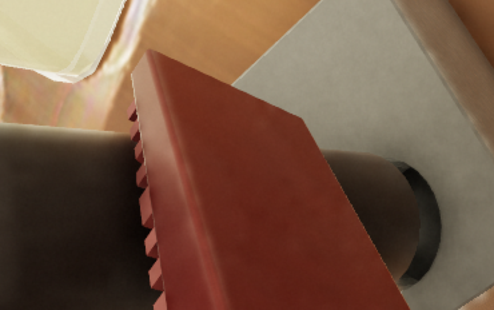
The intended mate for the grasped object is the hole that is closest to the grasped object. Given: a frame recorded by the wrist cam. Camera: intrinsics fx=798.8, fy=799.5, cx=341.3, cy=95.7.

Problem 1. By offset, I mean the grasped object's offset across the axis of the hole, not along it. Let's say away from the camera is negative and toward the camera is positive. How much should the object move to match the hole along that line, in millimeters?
-2 mm
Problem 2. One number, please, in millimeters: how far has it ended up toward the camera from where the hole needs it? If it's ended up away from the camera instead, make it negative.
+2 mm
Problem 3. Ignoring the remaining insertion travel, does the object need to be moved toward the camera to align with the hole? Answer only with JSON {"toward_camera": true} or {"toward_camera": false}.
{"toward_camera": false}
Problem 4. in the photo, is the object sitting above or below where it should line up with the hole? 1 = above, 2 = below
1
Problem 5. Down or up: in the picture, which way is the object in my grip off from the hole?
up
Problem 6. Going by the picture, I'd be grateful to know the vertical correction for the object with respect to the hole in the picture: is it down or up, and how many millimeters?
Down, 1 mm
